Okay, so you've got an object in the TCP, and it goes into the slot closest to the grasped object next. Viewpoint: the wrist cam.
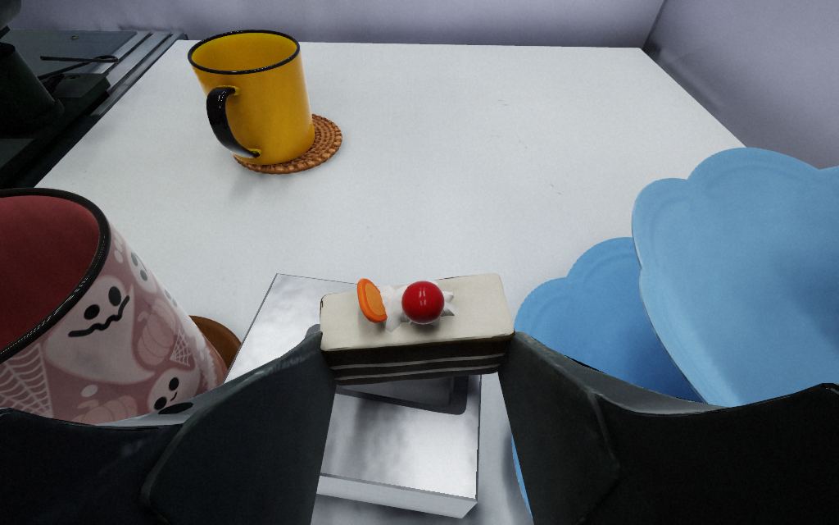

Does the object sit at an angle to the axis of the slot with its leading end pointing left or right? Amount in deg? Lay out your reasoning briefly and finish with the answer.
Leading end at (414, 351)
50 mm back along its center line: (415, 287)
If it were straight, that would be at (417, 277)
The difference has a component of 3.5 px left
At about 3.2 px/mm, that's 3.5 / 3.2 = 1.1 mm
Its back end leans asin(1.1 / 50) = 1° that way, so its leading end points right
Answer: Right, 1°

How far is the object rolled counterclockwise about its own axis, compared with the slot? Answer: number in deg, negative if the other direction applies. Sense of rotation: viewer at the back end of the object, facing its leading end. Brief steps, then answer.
Across its leading end, its midline runs from (336, 358) to (490, 343)
Matched to the slot, that would run from (339, 340) to (492, 362)
So it's rolled about 14° counterclockwise
Answer: 14

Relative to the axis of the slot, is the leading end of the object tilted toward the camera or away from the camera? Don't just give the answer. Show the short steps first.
If it were straight, the object would be seen about 27° from end-on
It's seen about 22° from end-on
Its back end leans 27 - 22 = 5° toward the camera, so its leading end points away from the camera
Answer: Away

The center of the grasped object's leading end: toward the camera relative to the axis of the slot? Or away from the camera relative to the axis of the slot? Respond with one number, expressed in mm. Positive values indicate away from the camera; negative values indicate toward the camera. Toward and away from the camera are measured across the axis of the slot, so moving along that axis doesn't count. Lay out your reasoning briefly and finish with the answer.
Leading end at (414, 351), slot at (382, 364)
Gap along the axis ≈ 24.7 mm
Pushed straight in, it lands at (413, 375)
Its miss has a component of 12.6 px toward the camera
Scale that way ≈ 2.01 px/mm
Offset = 12.6 / 2.01 = 6.3 mm
Answer: -6.3

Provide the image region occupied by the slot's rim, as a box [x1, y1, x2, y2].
[301, 326, 457, 407]

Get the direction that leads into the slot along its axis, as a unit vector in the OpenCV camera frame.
[-0.03, 0.64, 0.76]

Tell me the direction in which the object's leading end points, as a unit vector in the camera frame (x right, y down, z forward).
[-0.01, 0.59, 0.81]

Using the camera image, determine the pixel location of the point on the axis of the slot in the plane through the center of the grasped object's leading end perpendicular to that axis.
(379, 339)
